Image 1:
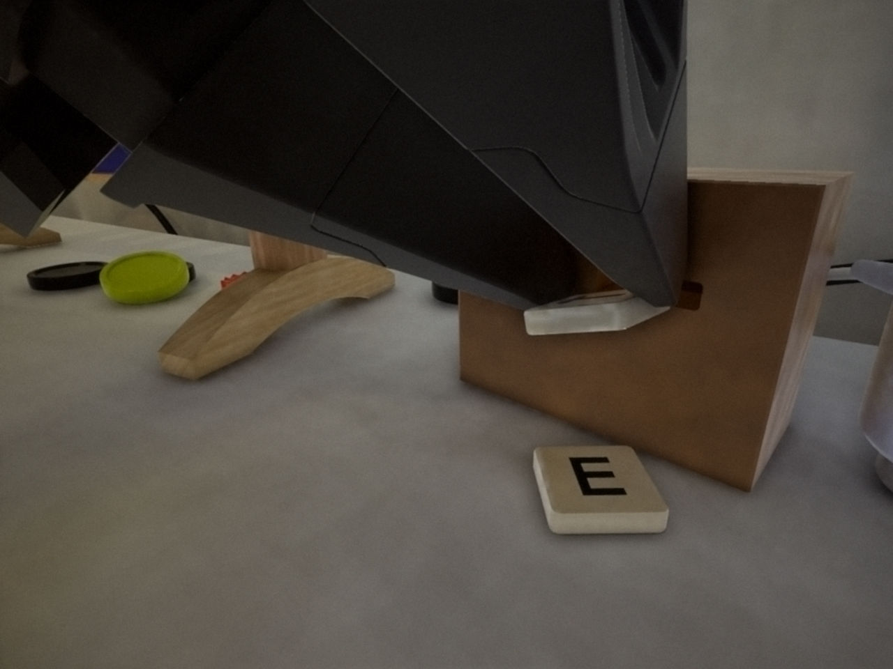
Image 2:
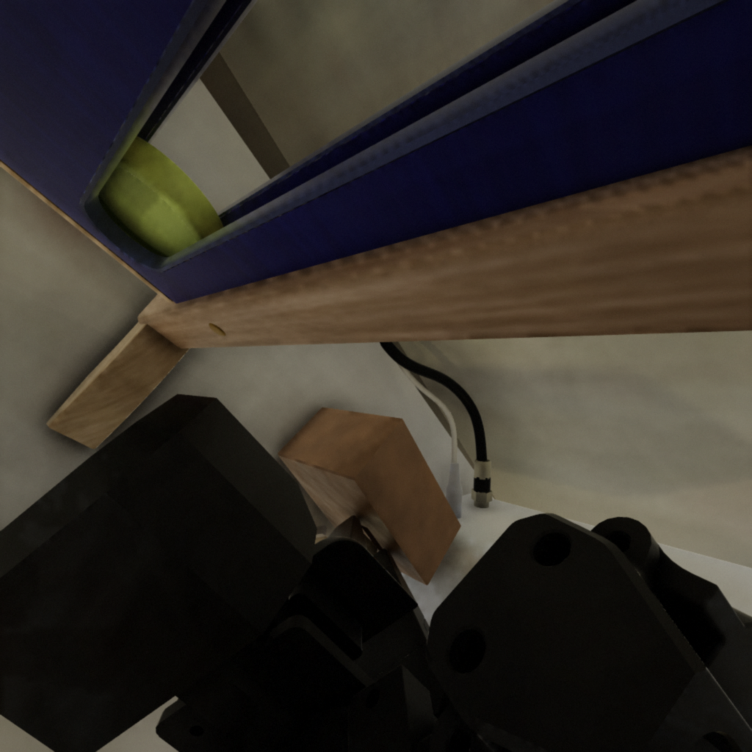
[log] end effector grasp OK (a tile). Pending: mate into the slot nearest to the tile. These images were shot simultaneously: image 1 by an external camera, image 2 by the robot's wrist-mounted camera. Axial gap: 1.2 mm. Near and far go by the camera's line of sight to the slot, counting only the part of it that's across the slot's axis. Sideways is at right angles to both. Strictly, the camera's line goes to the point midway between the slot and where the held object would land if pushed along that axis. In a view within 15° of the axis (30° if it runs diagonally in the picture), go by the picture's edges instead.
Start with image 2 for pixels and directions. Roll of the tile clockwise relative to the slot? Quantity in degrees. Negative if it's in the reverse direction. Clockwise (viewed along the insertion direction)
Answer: -17
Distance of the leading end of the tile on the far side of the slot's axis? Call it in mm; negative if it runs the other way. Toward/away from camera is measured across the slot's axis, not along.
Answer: -0.5
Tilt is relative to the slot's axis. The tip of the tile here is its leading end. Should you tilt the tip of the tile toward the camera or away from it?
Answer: toward
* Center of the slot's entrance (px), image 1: (645, 287)
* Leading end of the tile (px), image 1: (621, 301)
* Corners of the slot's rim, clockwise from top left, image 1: (597, 265), (703, 282), (698, 311), (595, 291)
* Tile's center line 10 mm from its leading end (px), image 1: (595, 310)
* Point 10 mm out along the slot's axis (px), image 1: (621, 299)
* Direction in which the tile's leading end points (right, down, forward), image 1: [0.69, -0.21, 0.69]
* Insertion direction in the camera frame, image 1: [0.68, -0.28, 0.68]
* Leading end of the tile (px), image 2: (363, 534)
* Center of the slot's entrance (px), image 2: (373, 539)
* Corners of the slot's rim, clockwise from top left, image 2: (359, 524), (367, 528), (386, 554), (378, 550)
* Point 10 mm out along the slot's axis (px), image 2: (360, 558)
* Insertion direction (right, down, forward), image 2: [0.58, -0.62, 0.53]
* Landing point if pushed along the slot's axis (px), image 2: (364, 532)
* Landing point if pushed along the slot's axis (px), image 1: (623, 299)
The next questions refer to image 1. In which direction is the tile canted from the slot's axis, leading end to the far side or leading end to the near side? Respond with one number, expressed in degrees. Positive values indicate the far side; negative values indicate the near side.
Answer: 2
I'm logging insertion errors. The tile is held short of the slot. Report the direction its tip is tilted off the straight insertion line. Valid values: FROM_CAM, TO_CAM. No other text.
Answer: FROM_CAM
